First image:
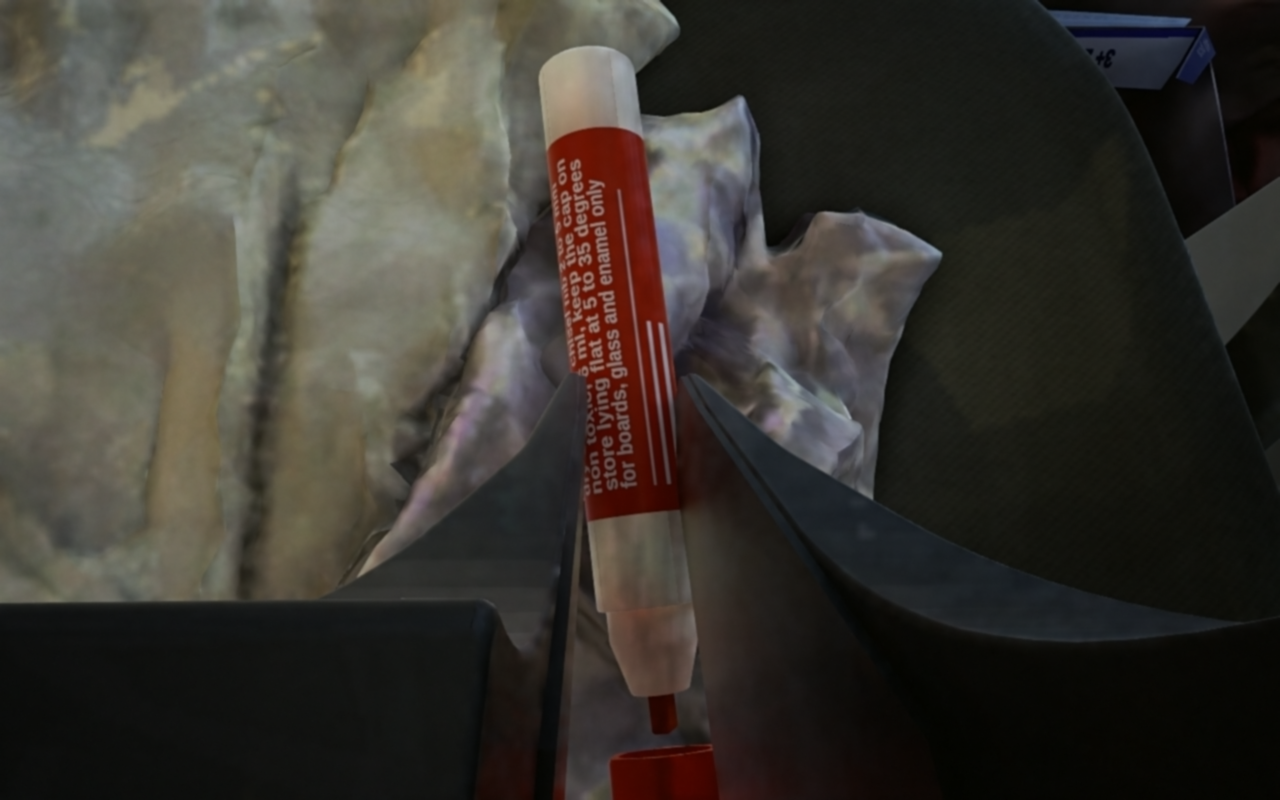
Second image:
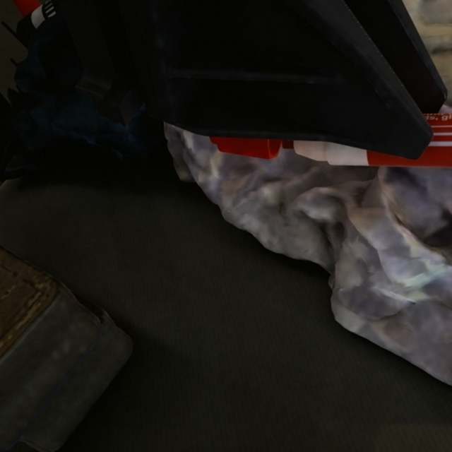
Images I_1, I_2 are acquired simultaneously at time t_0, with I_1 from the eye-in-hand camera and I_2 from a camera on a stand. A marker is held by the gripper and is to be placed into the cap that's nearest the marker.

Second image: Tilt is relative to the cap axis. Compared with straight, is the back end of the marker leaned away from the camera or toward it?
Toward the camera
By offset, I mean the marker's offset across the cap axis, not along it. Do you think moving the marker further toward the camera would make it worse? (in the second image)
No
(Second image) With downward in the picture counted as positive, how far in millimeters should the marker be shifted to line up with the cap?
-1 mm
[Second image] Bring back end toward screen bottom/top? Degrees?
Toward screen bottom, 6°
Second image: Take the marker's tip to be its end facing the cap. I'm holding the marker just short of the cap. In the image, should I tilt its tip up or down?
Up
